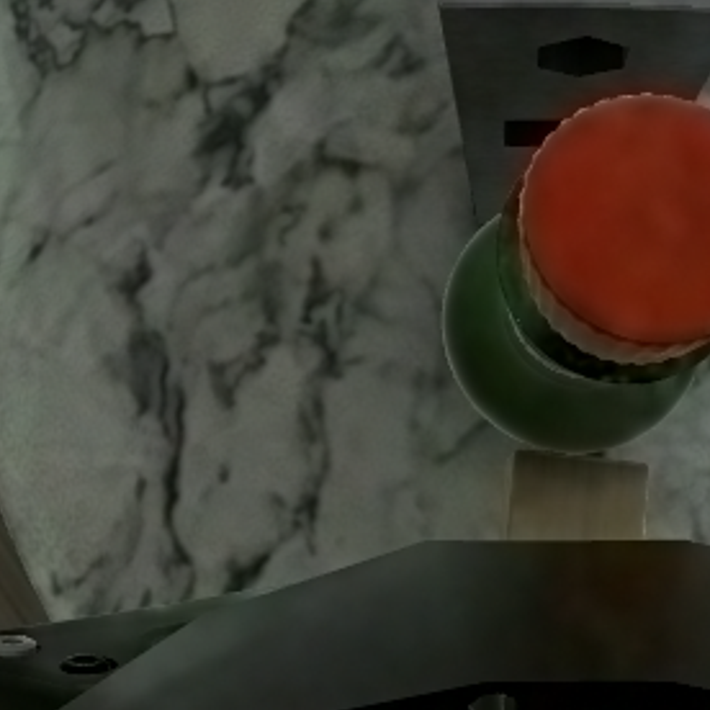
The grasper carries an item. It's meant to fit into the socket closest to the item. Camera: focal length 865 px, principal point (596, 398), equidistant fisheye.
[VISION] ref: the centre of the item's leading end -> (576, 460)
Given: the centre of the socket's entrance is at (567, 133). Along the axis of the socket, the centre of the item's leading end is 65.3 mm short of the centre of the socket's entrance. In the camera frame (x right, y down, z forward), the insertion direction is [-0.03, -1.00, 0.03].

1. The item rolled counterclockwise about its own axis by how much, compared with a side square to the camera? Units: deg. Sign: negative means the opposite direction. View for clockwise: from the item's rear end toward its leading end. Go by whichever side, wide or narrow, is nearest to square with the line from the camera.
-11
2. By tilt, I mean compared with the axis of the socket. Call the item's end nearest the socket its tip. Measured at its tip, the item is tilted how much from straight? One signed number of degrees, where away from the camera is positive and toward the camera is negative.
+10°
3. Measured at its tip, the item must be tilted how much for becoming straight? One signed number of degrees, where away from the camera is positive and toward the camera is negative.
-10°
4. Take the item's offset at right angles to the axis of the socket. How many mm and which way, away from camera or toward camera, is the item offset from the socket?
4.6 mm toward the camera.
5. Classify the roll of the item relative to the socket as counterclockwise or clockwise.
clockwise
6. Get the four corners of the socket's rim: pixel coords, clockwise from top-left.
(502, 120), (637, 120), (626, 146), (503, 146)
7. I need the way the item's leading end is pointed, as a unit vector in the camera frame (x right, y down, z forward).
[0.08, -0.98, 0.21]
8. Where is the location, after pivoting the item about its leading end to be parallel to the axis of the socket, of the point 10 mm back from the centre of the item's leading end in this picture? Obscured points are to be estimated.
(577, 512)
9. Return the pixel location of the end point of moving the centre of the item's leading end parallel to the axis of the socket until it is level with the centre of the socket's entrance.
(568, 125)
